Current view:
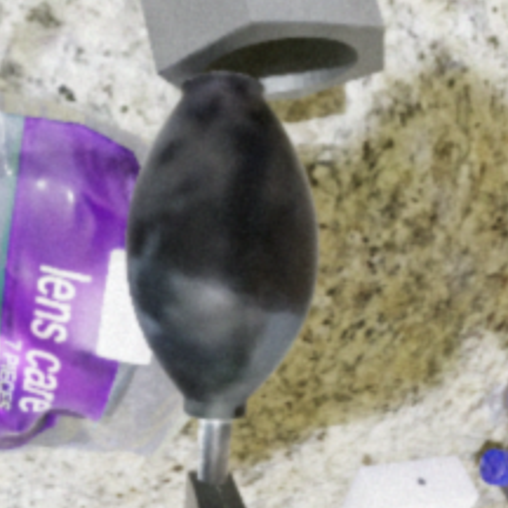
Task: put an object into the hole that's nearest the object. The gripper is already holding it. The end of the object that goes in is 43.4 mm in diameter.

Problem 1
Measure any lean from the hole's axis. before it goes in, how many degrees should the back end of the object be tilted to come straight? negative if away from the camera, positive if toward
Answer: -4°

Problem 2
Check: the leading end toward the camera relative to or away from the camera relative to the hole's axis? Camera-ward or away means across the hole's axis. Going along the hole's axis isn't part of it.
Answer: Toward

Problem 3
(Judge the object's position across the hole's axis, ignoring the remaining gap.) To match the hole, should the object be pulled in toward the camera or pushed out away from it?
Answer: Pushed out

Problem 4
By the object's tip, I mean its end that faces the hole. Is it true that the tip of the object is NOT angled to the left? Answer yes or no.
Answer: yes

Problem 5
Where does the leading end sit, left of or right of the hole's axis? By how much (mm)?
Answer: Left, 17.5 mm

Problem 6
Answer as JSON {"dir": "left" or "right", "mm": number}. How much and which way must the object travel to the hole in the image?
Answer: {"dir": "right", "mm": 17.5}

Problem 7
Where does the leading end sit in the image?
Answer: (222, 86)

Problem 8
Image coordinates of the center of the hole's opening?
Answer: (279, 68)

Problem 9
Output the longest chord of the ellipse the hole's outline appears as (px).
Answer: 160 px

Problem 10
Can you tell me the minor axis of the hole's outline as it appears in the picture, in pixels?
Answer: 52 px

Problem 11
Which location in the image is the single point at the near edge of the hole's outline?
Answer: (277, 38)

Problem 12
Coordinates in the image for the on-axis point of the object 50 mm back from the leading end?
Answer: (223, 254)

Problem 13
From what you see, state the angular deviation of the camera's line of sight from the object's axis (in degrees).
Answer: 68 deg

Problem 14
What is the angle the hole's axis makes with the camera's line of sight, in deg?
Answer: 70 deg

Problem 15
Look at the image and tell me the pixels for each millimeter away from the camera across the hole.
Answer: 1.1

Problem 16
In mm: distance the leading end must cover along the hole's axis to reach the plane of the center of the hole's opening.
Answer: 5.1 mm

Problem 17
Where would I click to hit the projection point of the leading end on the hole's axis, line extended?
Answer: (283, 84)

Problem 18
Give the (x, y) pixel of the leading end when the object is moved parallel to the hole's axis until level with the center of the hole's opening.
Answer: (219, 70)

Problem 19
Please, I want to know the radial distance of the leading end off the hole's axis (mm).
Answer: 18.9 mm
